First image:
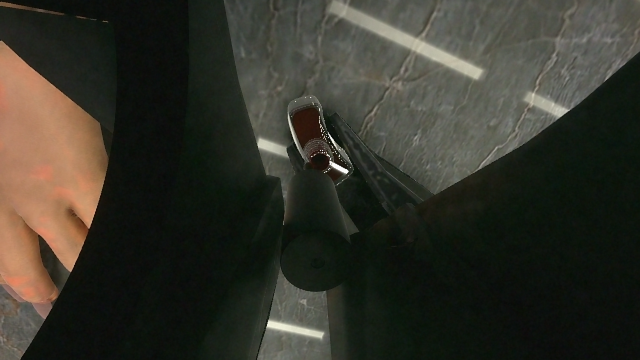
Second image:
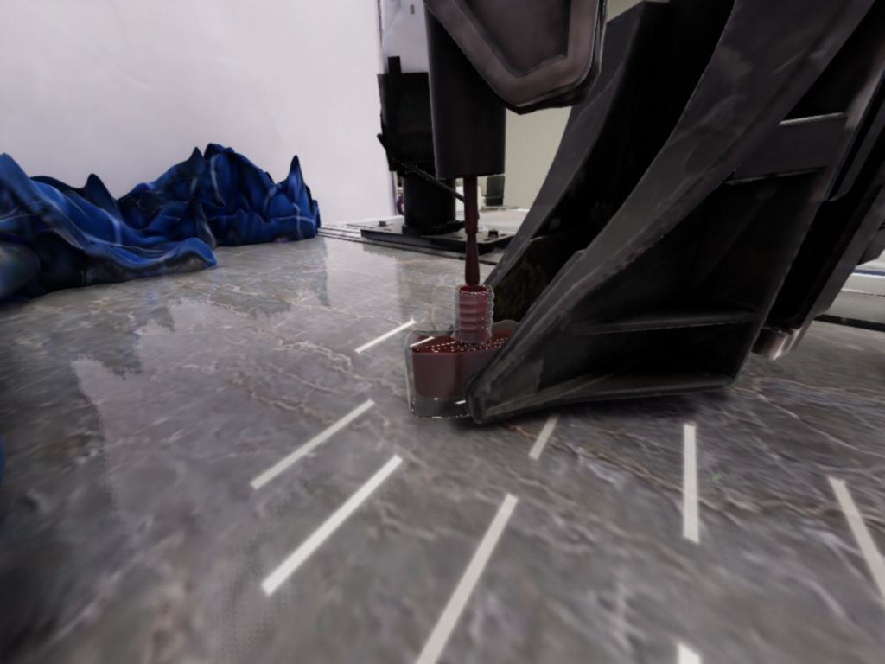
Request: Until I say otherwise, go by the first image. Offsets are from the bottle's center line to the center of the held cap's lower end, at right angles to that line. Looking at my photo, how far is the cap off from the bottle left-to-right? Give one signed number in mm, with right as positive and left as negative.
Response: -4.7 mm
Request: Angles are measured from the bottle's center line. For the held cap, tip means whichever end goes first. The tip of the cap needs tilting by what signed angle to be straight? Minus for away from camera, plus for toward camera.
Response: +4°
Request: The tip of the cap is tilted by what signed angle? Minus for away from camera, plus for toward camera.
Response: -4°
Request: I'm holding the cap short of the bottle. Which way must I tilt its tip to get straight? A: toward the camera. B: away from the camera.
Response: A
